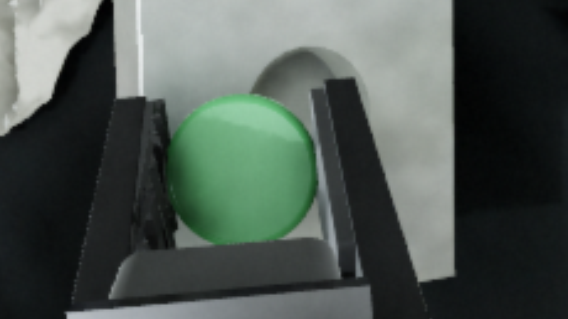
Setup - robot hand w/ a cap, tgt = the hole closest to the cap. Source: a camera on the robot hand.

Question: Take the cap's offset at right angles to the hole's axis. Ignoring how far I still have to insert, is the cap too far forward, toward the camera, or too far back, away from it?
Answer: It's too far forward.

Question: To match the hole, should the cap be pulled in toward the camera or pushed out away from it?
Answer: Pushed out

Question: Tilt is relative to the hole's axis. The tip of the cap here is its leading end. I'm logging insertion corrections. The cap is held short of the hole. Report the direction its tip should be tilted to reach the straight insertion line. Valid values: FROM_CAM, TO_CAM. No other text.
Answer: TO_CAM

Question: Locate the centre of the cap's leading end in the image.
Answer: [245, 162]

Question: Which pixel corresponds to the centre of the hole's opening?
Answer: [310, 115]

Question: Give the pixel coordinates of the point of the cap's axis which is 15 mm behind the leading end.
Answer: [243, 167]

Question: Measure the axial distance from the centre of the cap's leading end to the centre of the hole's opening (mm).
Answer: 10.5

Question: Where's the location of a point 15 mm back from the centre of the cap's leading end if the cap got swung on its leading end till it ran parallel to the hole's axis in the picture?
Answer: [272, 172]

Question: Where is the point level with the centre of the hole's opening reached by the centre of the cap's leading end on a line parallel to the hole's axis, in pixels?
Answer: [229, 156]
